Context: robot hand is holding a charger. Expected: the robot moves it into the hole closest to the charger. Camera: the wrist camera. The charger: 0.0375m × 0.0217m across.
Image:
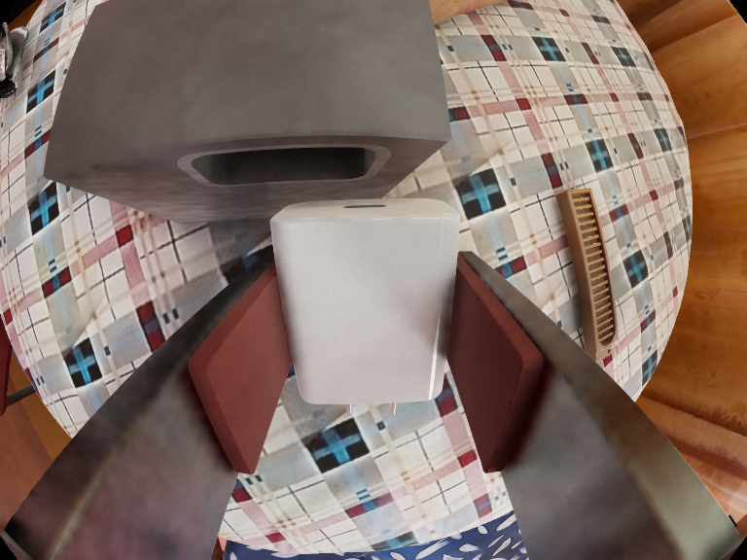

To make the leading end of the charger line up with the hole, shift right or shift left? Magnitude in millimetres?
Left, 17.0 mm

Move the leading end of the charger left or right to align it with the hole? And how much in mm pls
Left, 17.0 mm

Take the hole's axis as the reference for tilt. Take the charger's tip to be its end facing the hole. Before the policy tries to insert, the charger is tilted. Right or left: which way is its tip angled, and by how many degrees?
Left, 2 degrees

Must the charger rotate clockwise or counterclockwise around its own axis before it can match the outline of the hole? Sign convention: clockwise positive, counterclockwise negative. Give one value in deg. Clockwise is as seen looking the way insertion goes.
11

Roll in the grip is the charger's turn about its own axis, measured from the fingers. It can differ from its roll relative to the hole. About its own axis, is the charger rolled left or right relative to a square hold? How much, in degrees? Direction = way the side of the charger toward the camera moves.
Right, 1°

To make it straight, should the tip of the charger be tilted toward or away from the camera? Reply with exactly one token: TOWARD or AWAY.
AWAY
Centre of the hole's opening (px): [284, 167]
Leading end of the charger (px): [364, 206]
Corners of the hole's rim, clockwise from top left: [182, 158], [383, 148], [362, 179], [214, 186]
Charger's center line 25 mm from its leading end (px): [368, 310]
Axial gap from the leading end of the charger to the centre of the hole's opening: 10.0 mm
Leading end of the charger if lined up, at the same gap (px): [285, 211]
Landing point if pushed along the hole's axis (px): [362, 161]
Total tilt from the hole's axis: 21°
